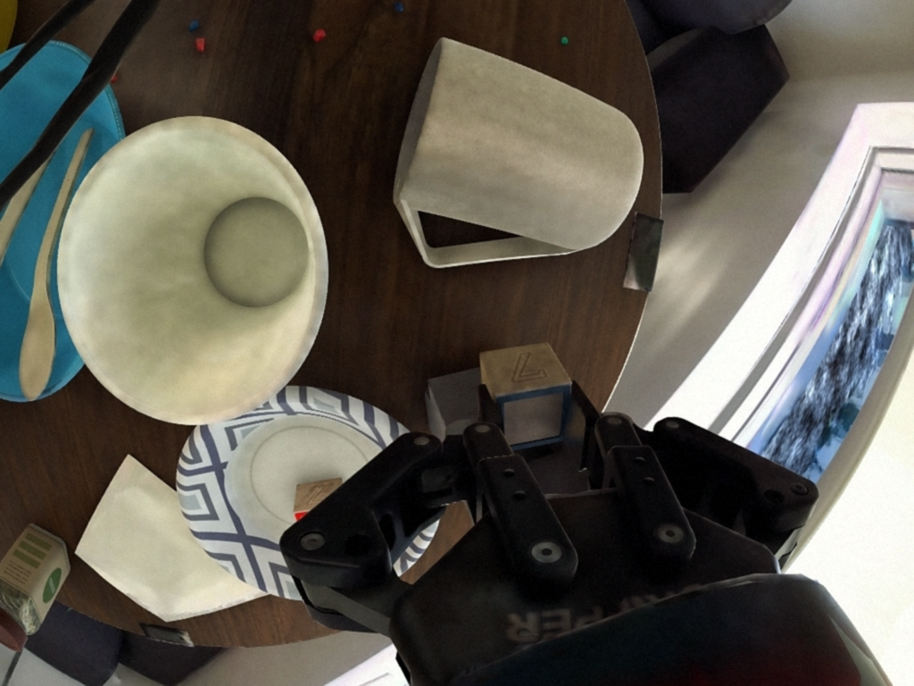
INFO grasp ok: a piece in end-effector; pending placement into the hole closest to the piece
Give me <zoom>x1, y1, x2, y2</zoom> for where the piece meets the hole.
<zoom>440, 320, 660, 540</zoom>
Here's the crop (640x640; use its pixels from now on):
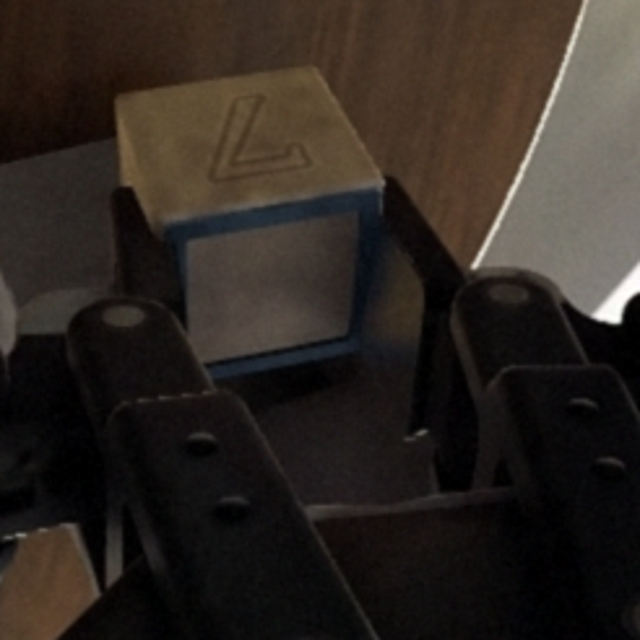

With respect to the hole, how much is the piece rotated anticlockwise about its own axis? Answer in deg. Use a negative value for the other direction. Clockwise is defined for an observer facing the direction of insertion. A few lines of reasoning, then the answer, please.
Across its leading end, its midline runs from [142, 319] to [339, 284]
Matched to the hole, that would run from [146, 328] to [334, 275]
So it's rolled about 8° clockwise
So: -8

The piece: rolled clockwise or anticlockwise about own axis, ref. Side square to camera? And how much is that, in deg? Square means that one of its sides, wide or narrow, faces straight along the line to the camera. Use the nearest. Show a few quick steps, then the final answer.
Across its leading end, its midline runs from [142, 319] to [339, 284]
Square to the camera, that would run from [141, 299] to [344, 303]
So it's rolled about 16° anticlockwise
So: Anticlockwise, 16°

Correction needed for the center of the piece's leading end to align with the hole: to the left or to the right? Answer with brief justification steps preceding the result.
Leading end at [242, 302], hole at [220, 333]
Gap along the axis ≈ 7.1 mm
Pushed straight in, it lands at [241, 335]
Its miss has a component of 21.3 px to the right
Scale that way ≈ 6.59 px/mm
Offset = 21.3 / 6.59 = 3.2 mm
So: Left

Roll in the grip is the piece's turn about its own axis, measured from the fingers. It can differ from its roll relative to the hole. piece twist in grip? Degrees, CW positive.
-7°

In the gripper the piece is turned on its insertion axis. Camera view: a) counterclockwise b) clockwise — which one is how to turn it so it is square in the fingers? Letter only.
b
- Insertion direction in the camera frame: [0.08, 0.84, 0.54]
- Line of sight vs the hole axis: 44°
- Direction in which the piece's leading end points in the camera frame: [0.08, 0.85, 0.52]
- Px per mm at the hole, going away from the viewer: 4.7
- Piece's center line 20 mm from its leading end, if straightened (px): [245, 197]
